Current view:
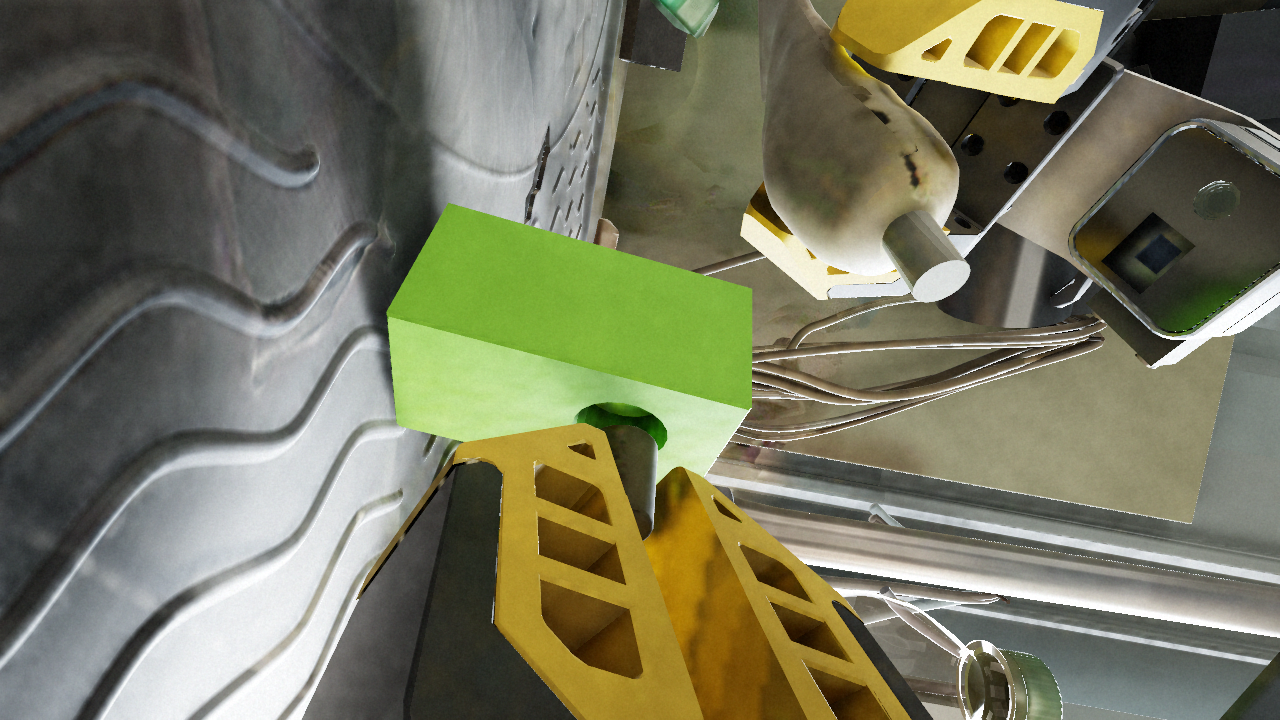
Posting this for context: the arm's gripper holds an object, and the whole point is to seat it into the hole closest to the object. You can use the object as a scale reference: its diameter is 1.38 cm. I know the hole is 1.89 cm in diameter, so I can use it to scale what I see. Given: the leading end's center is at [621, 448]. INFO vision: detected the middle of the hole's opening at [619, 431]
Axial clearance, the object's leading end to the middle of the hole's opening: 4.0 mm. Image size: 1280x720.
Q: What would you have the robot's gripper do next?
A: Tilt the object's tail end 4 degrees left and 9 degrees to the far side, pivoting on its leading end. Then slide it straight in.
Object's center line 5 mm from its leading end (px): [620, 468]
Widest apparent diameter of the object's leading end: 72 px
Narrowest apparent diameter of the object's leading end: 48 px
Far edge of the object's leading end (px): [618, 471]
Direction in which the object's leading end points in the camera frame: [0.03, -0.65, 0.76]
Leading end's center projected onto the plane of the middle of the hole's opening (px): [624, 430]
